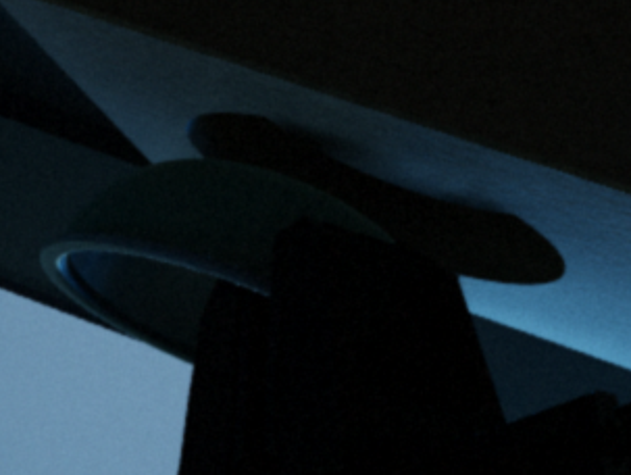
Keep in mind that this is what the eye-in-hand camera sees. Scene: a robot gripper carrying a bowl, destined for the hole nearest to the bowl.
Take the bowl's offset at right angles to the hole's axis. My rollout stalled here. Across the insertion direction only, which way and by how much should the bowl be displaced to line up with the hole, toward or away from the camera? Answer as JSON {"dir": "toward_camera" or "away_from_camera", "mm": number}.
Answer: {"dir": "toward_camera", "mm": 13.0}
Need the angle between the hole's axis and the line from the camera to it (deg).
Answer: 77
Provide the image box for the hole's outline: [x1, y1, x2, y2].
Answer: [186, 112, 564, 284]
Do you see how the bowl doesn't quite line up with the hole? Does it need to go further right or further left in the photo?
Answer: It needs to go further right.
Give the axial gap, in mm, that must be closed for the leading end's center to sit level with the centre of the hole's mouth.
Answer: 5.4 mm
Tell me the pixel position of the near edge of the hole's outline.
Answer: (404, 158)
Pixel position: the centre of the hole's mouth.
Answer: (373, 208)
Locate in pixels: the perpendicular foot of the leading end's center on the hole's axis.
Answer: (362, 237)
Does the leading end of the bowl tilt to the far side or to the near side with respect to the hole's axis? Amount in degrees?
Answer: 10 degrees to the far side
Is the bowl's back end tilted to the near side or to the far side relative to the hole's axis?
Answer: Near side
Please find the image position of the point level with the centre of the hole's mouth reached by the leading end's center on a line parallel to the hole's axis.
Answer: (296, 194)
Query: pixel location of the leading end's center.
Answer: (285, 221)
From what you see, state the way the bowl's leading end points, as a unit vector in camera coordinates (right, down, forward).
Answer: [0.32, -0.88, 0.36]
